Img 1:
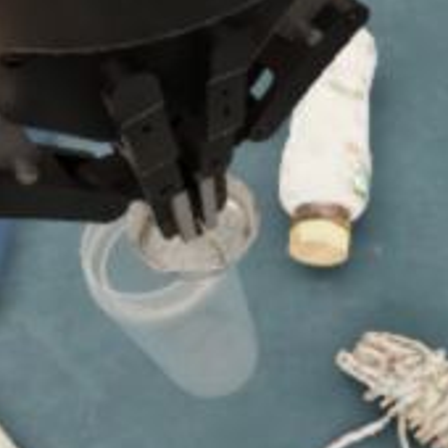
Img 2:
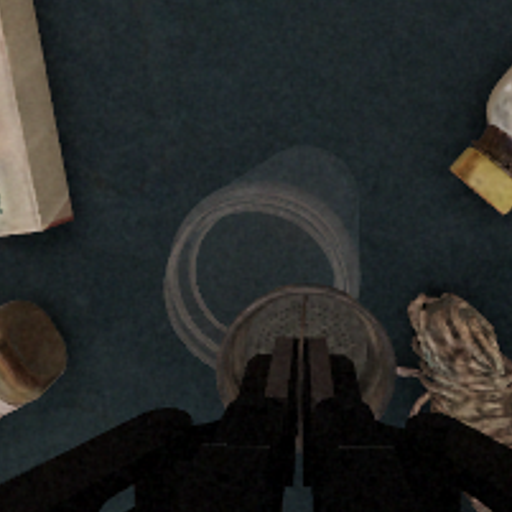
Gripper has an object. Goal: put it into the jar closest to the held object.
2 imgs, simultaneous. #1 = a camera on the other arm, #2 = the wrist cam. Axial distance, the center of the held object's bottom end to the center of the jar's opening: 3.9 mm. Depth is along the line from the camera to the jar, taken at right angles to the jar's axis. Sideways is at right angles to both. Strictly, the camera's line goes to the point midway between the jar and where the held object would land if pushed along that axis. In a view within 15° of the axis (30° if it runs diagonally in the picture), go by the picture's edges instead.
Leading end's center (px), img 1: [195, 236]
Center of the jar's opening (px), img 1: [143, 238]
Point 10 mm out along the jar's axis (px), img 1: [137, 227]
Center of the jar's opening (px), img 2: [252, 295]
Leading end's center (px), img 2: [305, 350]
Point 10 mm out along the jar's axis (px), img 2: [246, 305]
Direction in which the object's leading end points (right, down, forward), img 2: [0.00, -0.20, 0.98]
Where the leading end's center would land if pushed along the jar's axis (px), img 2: [307, 345]
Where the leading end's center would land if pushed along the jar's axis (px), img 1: [197, 240]

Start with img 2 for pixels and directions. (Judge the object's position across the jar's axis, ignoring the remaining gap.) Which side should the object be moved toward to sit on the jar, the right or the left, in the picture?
left

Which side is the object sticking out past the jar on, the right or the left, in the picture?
right

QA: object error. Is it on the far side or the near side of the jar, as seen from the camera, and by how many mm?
Far side, 9.5 mm

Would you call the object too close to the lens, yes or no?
No
